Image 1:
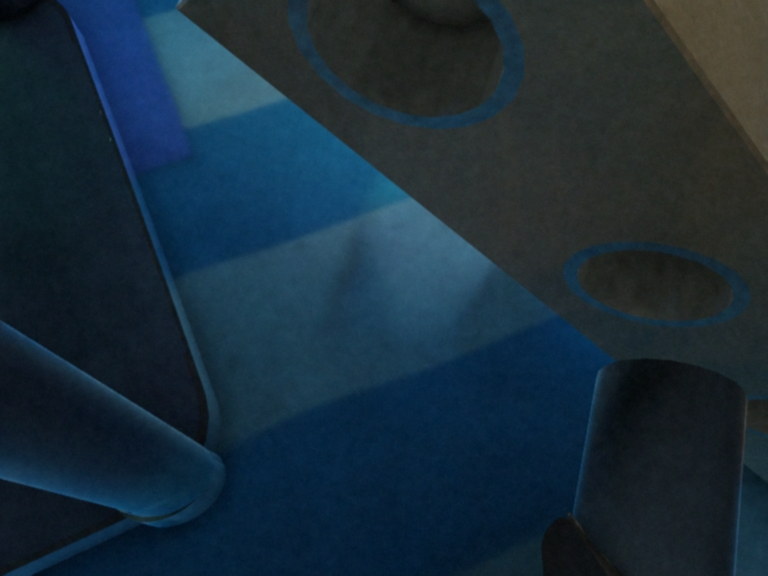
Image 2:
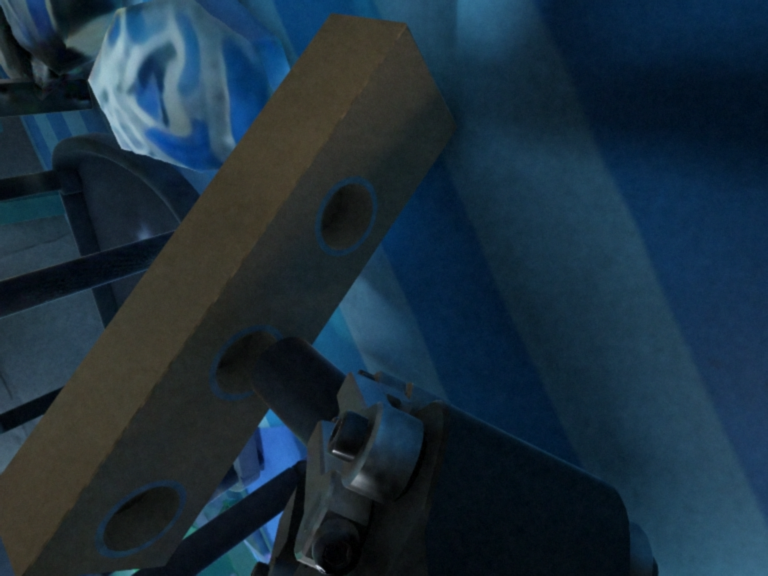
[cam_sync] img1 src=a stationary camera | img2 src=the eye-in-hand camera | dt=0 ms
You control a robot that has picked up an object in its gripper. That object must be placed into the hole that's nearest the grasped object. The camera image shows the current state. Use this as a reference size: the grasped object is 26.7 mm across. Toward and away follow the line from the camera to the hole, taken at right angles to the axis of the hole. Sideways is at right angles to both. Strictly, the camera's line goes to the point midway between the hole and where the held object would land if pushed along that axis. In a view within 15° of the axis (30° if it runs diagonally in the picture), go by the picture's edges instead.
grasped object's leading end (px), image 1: [668, 389]
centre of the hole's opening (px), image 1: [651, 288]
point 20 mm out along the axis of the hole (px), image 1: [633, 380]
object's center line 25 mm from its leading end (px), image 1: [652, 519]
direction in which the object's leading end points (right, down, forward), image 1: [0.29, -0.86, 0.43]
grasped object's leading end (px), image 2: [282, 367]
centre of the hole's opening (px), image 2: [249, 363]
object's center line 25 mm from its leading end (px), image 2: [321, 404]
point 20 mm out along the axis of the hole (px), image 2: [277, 388]
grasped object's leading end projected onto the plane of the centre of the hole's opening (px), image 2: [255, 345]
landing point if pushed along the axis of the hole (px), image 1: [683, 305]

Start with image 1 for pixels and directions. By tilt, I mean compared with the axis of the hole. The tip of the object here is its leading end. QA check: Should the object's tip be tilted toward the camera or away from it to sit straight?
The tip should be tilted 3° toward the camera.

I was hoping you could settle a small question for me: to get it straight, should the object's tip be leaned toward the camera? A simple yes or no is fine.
Yes

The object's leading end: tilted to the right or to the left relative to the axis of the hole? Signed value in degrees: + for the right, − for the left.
-2

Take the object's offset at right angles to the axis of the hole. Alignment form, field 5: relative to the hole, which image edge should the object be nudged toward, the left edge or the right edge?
Left edge

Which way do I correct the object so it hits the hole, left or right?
left

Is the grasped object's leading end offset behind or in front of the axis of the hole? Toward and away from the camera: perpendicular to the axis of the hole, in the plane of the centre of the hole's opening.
behind

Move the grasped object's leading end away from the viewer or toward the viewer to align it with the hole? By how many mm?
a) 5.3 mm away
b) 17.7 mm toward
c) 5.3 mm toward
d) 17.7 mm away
c
